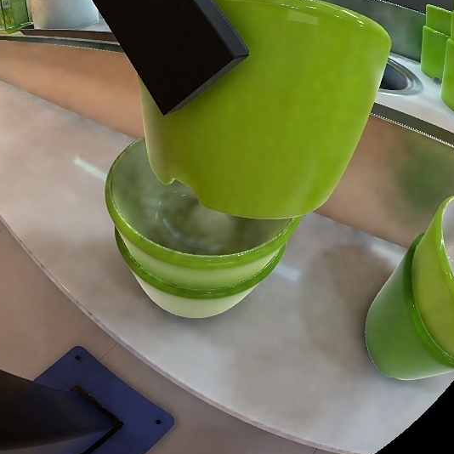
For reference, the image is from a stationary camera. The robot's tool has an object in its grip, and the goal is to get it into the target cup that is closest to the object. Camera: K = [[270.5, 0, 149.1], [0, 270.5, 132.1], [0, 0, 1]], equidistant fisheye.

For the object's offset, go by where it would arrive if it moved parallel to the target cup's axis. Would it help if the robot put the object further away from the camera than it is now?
Yes
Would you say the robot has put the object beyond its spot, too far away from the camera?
No
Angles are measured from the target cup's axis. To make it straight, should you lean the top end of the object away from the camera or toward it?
toward
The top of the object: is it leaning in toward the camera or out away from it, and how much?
Out away from the camera, 14 degrees
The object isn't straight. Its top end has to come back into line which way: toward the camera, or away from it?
toward
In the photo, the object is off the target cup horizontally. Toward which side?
The right side
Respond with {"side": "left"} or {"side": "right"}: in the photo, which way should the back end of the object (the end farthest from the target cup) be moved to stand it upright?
{"side": "left"}
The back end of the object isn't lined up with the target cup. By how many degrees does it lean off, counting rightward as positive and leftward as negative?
+2°
